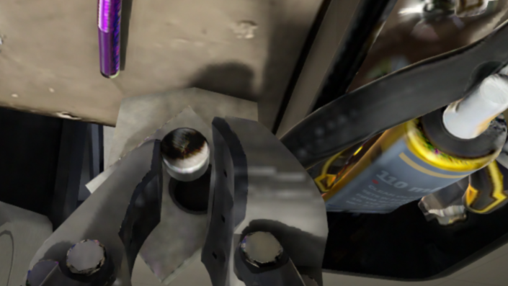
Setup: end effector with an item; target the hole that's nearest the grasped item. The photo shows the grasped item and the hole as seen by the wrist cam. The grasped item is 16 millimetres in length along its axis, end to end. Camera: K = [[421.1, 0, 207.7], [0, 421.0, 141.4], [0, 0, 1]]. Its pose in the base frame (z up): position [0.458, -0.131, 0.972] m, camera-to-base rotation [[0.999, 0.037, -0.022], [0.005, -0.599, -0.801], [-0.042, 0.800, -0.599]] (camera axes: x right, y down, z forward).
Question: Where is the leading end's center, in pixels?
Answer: (186, 161)
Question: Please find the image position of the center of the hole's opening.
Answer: (198, 187)
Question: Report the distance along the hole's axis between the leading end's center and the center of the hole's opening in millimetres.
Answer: Unclear when looking along the axis: about 3 to 20 mm. A side view would settle it.
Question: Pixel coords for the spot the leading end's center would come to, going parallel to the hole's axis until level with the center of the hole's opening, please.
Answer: (188, 175)
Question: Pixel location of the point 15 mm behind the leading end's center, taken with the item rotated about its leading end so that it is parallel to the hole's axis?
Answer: (183, 145)
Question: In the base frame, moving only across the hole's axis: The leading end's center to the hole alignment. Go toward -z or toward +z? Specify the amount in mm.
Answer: +z, 4.3 mm
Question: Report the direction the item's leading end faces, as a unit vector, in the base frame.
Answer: [-0.04, -0.94, -0.35]
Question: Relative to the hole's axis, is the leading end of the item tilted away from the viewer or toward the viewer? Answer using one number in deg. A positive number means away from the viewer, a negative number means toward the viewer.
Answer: +4
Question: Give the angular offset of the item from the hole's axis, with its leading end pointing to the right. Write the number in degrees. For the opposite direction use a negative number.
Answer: -1
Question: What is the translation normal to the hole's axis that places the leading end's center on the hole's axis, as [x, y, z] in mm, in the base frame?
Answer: [3.5, -1.3, 4.3]
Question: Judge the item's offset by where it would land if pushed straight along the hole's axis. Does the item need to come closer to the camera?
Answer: Yes.
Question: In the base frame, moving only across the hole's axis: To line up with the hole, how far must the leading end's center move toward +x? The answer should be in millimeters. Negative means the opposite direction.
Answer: +3.5
